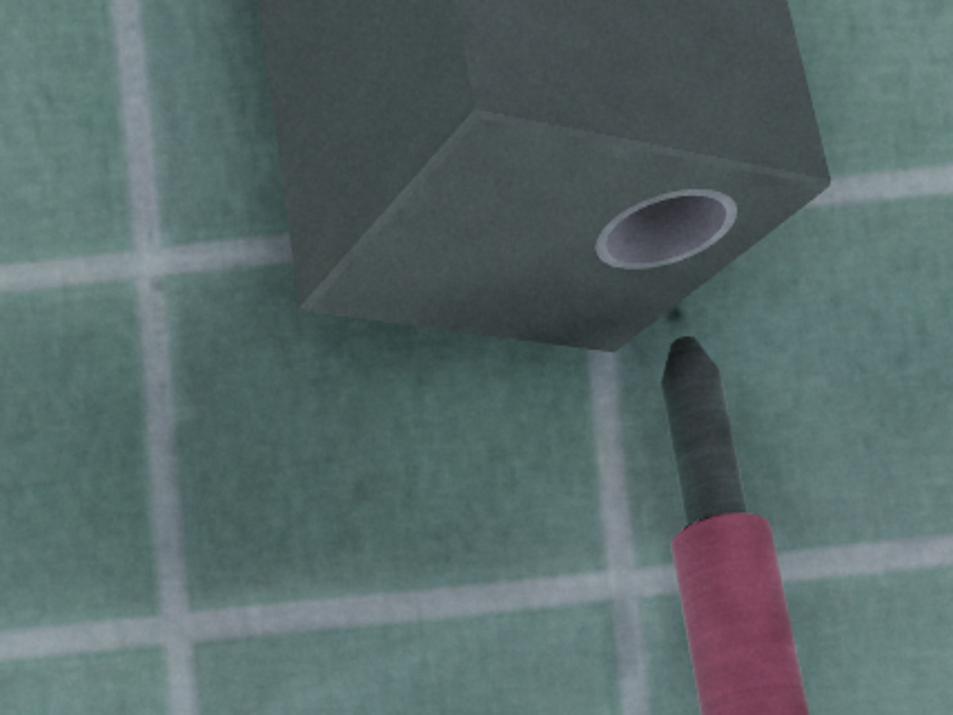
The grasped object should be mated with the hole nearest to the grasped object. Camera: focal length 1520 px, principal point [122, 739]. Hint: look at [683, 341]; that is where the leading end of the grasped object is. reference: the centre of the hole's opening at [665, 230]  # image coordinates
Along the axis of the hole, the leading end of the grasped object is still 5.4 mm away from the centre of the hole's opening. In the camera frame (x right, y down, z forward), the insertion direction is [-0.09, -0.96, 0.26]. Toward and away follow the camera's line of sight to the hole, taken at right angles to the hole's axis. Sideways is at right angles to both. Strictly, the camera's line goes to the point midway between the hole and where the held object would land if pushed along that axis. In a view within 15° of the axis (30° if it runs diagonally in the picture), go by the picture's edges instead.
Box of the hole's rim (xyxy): [606, 195, 726, 263]
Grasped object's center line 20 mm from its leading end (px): [721, 541]
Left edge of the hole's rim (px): [606, 248]
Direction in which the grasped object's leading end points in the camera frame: [-0.03, -0.94, 0.35]
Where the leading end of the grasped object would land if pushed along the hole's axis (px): [671, 287]
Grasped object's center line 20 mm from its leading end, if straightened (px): [726, 549]
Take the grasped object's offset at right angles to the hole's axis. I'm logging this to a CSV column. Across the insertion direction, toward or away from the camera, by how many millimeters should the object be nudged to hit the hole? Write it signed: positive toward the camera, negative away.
10.0
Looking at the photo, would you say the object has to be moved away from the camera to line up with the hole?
No
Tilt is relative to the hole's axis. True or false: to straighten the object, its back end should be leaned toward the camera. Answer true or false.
false
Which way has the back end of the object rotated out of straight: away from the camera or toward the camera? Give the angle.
Toward the camera, 6°
